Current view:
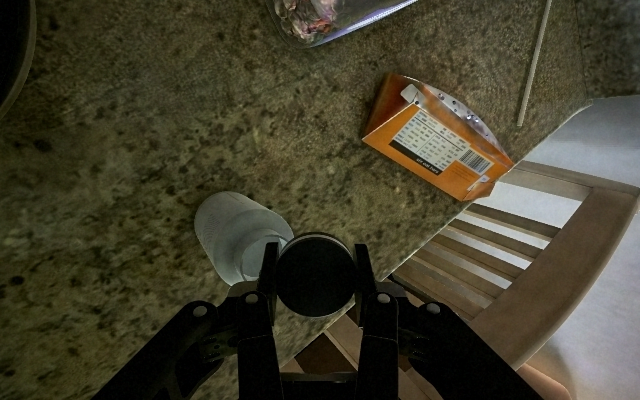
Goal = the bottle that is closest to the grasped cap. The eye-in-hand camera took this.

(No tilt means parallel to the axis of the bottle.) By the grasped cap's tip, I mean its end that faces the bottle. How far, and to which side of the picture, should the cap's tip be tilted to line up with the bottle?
27° to the left
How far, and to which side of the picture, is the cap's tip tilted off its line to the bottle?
27° to the right
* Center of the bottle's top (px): [269, 262]
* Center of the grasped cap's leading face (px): [315, 268]
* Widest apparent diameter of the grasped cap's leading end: 77 px
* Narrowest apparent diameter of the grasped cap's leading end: 73 px
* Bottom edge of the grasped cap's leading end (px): [315, 304]
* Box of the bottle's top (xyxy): [240, 234, 295, 290]
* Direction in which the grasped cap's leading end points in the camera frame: [-0.02, -0.19, 0.98]
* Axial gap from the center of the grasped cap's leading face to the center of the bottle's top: 20.3 mm
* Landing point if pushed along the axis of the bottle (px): [299, 256]
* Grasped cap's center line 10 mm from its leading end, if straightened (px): [324, 275]
